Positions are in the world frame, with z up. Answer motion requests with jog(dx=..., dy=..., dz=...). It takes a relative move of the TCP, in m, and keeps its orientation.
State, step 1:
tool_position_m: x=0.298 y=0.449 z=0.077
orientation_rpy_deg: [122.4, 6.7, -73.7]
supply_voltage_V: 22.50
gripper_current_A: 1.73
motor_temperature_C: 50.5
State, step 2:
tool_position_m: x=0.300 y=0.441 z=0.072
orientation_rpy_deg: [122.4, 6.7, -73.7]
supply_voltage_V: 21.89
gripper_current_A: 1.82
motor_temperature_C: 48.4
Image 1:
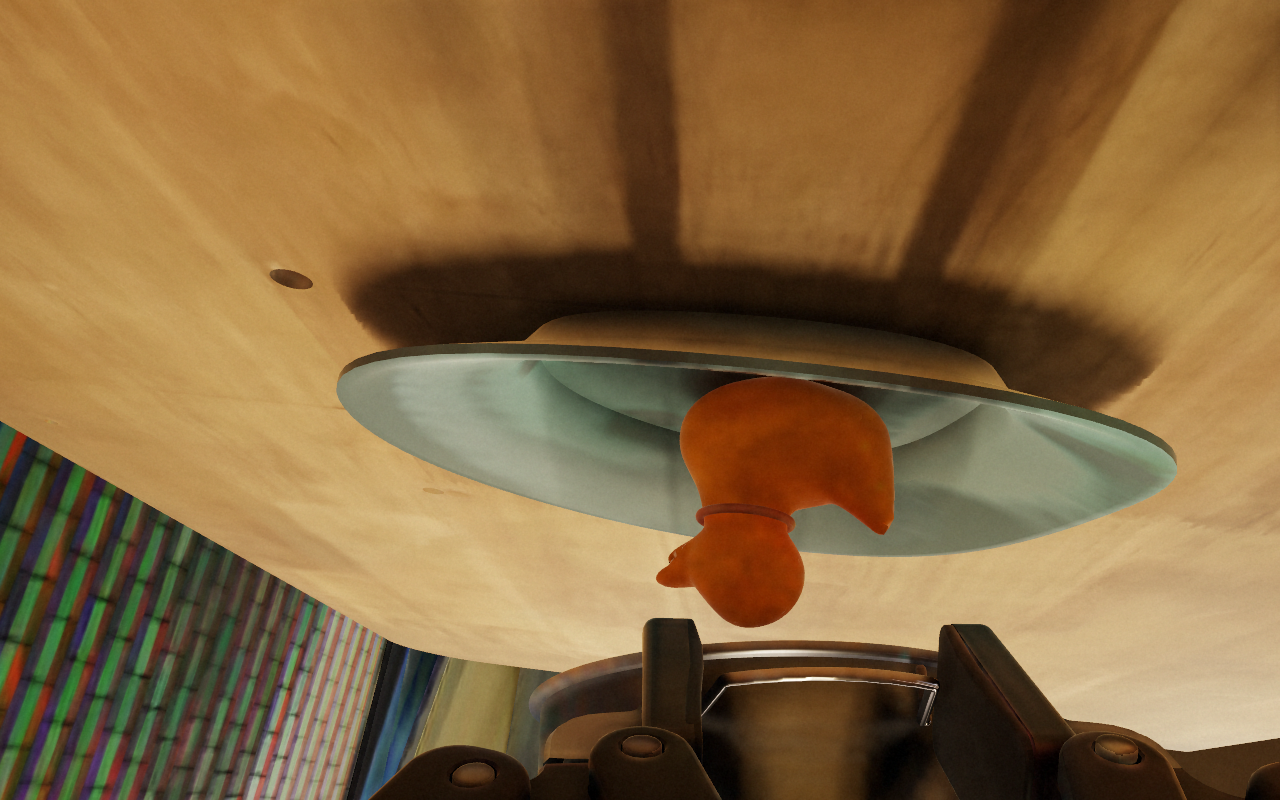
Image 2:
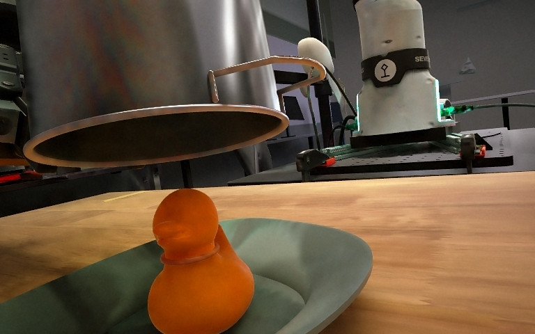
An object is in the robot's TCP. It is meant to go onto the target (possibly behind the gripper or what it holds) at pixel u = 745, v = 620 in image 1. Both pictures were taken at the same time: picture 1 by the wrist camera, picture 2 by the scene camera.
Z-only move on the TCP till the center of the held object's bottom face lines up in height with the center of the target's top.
jog(dx=0.000, dy=0.000, dz=-0.018)

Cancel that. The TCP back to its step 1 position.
jog(dx=-0.002, dy=0.008, dz=0.005)
